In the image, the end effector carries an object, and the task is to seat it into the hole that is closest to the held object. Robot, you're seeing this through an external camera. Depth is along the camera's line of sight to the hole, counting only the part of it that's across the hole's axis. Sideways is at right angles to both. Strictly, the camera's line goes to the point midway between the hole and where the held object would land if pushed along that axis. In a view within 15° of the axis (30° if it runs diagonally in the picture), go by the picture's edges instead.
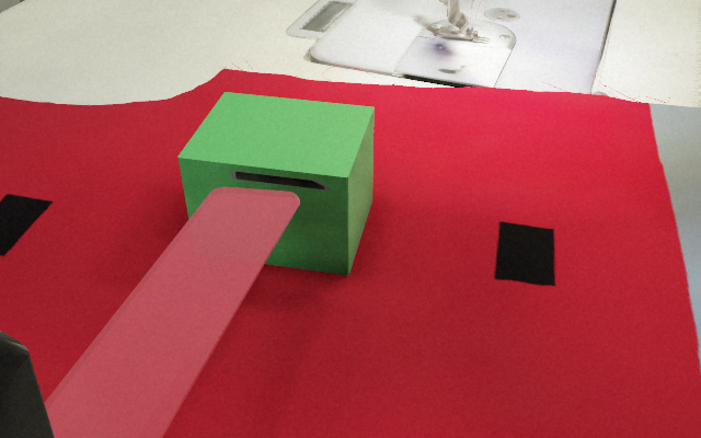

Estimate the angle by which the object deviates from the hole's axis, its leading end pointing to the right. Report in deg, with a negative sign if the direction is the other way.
+4
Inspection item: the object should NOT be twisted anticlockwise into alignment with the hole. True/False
True
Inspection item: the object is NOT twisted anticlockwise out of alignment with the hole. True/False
False
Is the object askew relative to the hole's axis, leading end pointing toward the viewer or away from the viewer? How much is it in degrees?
Away, 1°
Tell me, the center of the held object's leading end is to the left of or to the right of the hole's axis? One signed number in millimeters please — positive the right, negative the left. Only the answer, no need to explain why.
-5.0
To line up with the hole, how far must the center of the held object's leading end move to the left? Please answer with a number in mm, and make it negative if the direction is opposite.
-5.0
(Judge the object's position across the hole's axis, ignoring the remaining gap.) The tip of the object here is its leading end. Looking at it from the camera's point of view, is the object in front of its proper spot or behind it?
front
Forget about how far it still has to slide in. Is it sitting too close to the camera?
Yes
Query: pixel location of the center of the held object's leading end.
[258, 192]
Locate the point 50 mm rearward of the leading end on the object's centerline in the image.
[201, 275]
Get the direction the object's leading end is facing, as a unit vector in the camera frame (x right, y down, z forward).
[0.26, -0.55, 0.79]
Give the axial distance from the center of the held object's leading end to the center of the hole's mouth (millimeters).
13.9 mm
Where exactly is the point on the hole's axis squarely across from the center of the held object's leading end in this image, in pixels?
[269, 201]
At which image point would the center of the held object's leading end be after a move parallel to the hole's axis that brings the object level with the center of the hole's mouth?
[269, 171]
